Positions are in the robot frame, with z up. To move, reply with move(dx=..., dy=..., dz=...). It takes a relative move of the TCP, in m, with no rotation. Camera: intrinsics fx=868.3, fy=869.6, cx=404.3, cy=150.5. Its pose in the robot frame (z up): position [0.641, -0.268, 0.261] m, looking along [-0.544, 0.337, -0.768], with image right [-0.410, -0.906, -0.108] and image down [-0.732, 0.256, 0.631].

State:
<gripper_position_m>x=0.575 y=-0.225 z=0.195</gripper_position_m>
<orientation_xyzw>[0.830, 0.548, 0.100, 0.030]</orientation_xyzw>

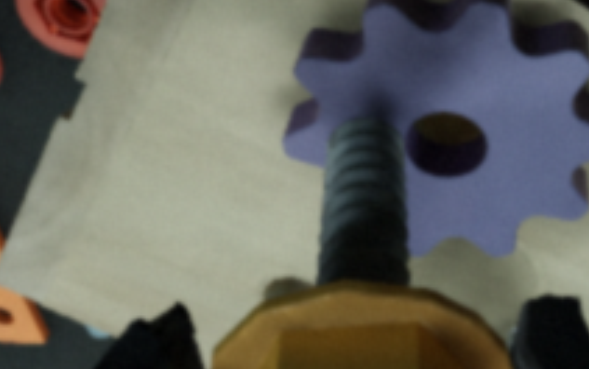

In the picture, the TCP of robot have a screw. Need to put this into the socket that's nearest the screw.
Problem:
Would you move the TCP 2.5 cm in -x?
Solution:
move(dx=-0.025, dy=0.000, dz=0.000)

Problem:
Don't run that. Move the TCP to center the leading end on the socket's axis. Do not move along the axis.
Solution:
move(dx=-0.008, dy=-0.009, dz=0.000)
